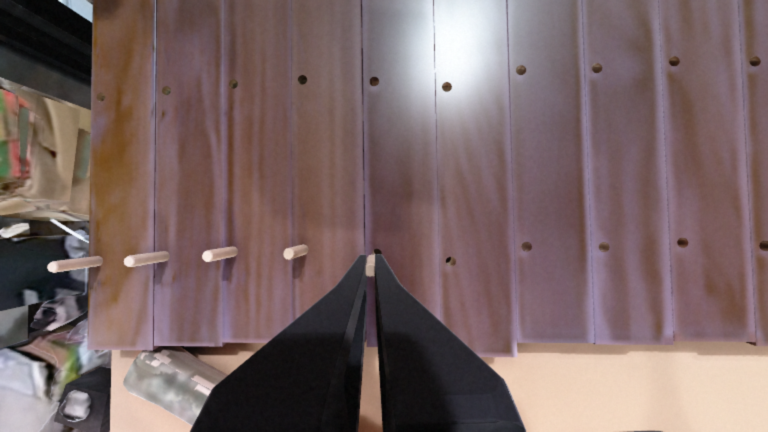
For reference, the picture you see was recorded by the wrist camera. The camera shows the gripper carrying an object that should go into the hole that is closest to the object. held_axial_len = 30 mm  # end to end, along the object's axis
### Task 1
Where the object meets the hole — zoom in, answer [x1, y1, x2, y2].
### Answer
[330, 200, 430, 300]
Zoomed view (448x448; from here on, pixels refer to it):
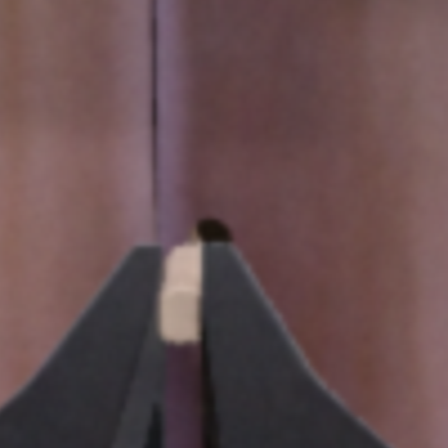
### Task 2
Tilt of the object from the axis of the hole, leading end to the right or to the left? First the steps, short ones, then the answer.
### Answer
Leading end at [188, 267]
30 mm back along its center line: [181, 315]
If it were straight, that would be at [156, 316]
The difference has a component of 24.5 px to the right
At about 10.76 px/mm, that's 24.5 / 10.76 = 2.3 mm
Its tail end leans asin(2.3 / 30) = 4° that way, so its leading end points to the left
=> Left
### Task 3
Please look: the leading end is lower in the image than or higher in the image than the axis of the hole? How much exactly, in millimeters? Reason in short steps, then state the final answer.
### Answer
Leading end at [188, 267], hole at [209, 240]
Gap along the axis ≈ 2.5 mm
Pushed straight in, it lands at [189, 263]
Its miss has a component of 23.5 px toward the bottom of the picture
Scale that way ≈ 8.25 px/mm
Offset = 23.5 / 8.25 = 2.8 mm
=> 2.8 mm lower
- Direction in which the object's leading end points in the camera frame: [-0.03, 0.02, 1.00]
